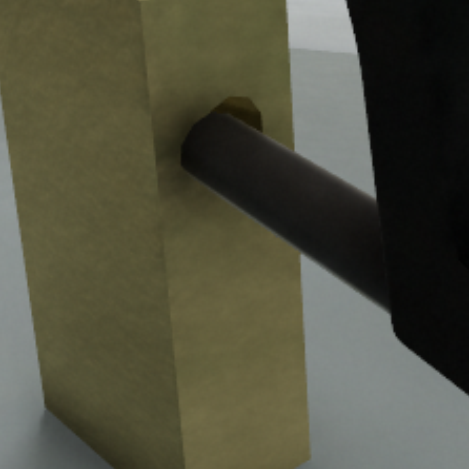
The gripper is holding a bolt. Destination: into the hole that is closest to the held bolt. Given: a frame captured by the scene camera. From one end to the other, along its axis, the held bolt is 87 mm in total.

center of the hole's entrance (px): (232, 136)
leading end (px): (208, 145)
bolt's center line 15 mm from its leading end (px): (281, 190)
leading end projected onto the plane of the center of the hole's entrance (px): (202, 142)

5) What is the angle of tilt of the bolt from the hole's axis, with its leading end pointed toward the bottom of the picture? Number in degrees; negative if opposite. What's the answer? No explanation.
-10.5

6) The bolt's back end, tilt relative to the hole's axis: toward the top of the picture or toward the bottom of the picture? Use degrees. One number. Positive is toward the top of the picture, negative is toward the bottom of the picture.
-10.5

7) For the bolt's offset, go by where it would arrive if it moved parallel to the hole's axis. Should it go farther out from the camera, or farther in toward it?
Farther out from the camera, 6 mm.

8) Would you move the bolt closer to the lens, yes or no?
No

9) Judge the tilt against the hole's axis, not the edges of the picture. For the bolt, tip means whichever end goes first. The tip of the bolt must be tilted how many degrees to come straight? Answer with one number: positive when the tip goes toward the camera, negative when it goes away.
-4.8°

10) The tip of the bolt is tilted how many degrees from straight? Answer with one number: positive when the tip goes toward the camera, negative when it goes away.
+4.8°

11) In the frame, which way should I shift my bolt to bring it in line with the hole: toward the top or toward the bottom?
top

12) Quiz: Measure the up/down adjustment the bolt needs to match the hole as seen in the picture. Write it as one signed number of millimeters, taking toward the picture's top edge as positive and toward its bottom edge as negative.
+2 mm
